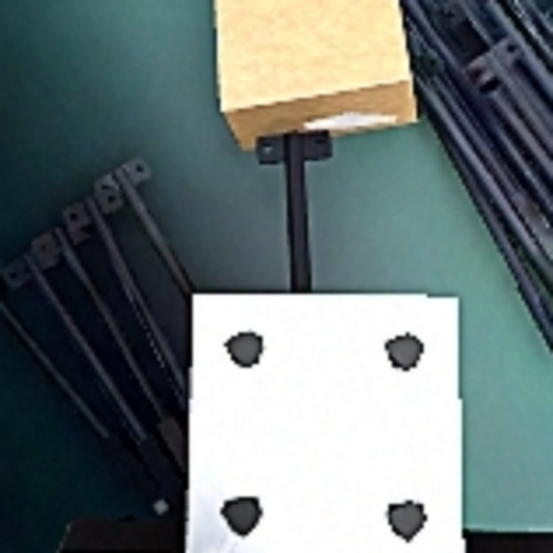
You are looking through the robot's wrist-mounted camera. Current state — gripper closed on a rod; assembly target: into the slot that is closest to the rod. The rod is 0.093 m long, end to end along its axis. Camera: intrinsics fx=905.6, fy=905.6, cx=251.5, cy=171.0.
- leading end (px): (293, 133)
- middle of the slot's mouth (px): (349, 120)
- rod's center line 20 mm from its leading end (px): (296, 206)
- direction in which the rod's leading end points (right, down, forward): [-0.02, -0.88, 0.48]
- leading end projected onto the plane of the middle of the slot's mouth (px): (291, 121)
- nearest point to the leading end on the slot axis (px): (350, 132)
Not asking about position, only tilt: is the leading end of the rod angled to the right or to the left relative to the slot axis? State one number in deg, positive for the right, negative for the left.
1.8
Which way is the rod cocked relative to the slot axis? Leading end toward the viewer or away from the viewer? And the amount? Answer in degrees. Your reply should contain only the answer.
away, 1.3°
